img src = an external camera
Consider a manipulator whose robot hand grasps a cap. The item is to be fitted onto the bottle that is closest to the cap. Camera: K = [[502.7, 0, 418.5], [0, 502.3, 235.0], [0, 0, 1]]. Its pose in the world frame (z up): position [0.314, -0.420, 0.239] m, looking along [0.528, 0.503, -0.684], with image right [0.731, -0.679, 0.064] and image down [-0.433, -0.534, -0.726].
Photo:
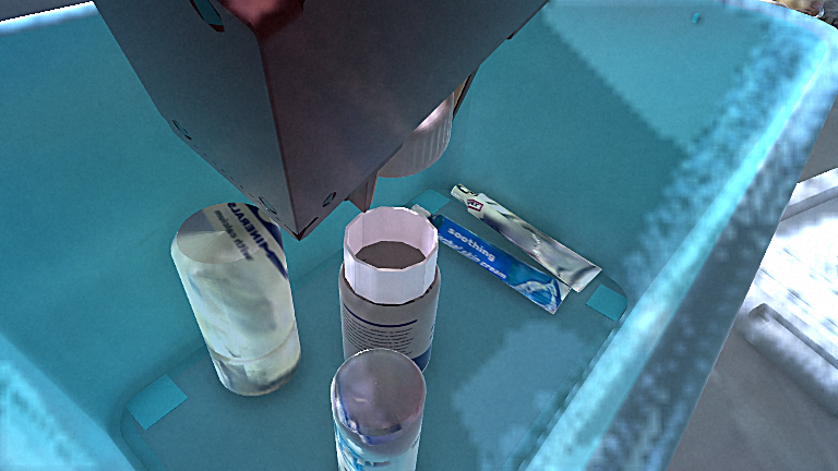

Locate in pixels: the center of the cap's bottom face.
(392, 128)
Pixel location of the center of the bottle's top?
(391, 237)
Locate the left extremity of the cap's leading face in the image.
(334, 127)
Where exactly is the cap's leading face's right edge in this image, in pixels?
(450, 130)
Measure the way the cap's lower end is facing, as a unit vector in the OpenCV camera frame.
[-0.02, 0.42, 0.91]
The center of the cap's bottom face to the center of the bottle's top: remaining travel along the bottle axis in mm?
39.0 mm
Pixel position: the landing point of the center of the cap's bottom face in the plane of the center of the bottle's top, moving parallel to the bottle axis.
(390, 203)
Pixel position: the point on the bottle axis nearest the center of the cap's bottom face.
(394, 161)
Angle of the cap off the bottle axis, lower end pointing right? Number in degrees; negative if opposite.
3
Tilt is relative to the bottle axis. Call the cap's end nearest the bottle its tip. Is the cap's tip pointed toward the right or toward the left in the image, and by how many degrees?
Toward the right, 3°
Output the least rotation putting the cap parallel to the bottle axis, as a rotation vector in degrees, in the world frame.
[-14, 16, 0]
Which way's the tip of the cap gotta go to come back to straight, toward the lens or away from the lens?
Toward
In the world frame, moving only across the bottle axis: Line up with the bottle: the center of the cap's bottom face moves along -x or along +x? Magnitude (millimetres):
-x, 14.2 mm
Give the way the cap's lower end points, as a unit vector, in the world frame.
[0.28, 0.24, -0.93]
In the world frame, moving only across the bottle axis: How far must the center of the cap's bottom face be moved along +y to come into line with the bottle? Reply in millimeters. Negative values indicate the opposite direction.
-17.3
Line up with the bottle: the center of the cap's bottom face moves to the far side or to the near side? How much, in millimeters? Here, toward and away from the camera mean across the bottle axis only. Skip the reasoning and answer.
Near side, 22.3 mm
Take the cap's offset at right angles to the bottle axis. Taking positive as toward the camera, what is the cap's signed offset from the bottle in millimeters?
-22.3 mm
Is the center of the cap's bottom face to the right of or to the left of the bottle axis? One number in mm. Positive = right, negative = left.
-1.0
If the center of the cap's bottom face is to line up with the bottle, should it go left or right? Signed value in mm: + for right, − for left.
1.0
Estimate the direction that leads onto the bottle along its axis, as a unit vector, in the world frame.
[0.00, 0.00, -1.00]
